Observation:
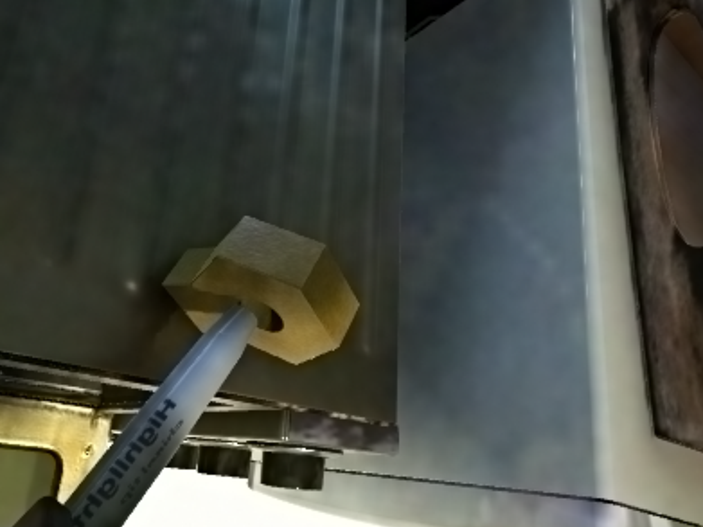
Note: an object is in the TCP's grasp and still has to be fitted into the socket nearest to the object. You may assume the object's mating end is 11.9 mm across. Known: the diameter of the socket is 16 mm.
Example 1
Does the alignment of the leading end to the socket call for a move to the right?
yes
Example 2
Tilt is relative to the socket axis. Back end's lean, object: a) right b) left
b
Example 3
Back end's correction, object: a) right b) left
a
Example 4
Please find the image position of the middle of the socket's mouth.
[260, 315]
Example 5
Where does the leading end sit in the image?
[245, 315]
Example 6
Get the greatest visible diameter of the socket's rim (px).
52
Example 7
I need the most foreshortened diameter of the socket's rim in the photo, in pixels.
24
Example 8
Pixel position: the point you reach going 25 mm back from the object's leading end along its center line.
[196, 379]
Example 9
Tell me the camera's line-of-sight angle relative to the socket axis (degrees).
62.5
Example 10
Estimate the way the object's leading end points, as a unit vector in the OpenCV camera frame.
[0.53, -0.67, 0.52]
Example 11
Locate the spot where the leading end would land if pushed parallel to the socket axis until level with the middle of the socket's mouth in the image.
[251, 305]
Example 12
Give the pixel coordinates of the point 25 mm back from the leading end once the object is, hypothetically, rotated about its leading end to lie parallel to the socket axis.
[202, 384]
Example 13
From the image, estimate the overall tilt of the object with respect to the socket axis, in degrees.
5.1
